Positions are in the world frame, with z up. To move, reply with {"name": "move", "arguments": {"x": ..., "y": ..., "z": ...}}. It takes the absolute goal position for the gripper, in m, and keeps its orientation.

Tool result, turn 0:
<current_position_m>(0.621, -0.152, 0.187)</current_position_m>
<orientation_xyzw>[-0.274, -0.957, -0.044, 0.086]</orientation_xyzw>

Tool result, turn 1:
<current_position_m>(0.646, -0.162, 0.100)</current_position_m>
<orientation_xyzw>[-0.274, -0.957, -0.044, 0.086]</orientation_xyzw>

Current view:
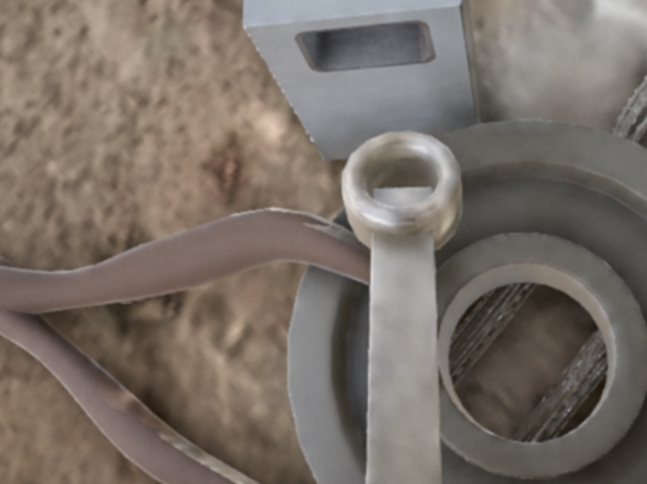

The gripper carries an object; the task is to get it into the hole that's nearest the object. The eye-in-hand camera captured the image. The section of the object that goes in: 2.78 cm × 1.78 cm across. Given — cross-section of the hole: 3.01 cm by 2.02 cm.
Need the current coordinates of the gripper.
(0.646, -0.162, 0.100)
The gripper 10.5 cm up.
{"name": "move", "arguments": {"x": 0.646, "y": -0.162, "z": 0.205}}
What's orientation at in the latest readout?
[-0.274, -0.957, -0.044, 0.086]
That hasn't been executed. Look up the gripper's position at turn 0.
(0.621, -0.152, 0.187)
